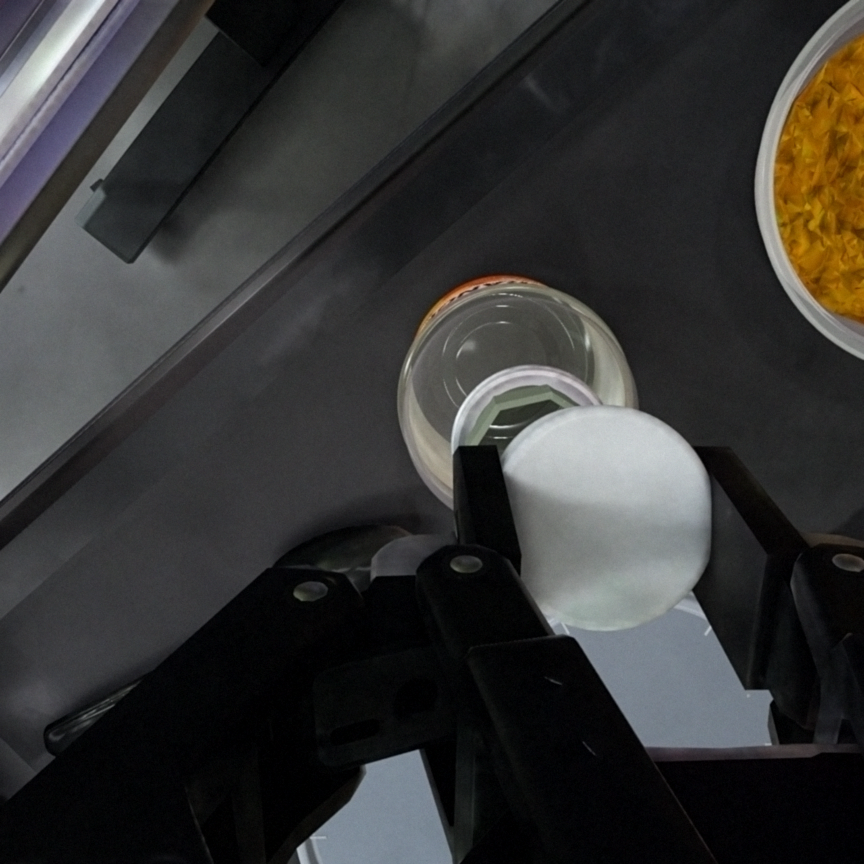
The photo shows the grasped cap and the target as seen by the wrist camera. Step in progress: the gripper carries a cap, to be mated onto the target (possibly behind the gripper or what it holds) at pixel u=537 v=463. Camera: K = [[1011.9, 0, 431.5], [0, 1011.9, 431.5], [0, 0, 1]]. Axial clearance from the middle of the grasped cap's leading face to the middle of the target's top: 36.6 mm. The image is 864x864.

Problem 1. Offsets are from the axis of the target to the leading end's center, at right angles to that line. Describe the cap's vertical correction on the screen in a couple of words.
Move it down
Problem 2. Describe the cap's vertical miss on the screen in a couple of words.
Too far up
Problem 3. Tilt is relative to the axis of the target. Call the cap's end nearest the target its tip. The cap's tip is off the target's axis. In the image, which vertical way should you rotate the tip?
Up
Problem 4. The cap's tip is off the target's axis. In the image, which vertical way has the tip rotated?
Down
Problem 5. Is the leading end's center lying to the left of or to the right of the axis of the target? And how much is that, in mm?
Right, 5.2 mm
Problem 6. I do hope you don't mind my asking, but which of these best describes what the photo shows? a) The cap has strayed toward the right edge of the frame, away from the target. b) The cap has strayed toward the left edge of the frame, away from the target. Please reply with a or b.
a
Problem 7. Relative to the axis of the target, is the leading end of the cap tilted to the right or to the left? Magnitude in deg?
Left, 1°
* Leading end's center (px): (590, 511)
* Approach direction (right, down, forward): [0.01, -0.20, 0.98]
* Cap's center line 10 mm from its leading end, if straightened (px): (599, 528)
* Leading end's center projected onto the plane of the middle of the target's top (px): (564, 460)
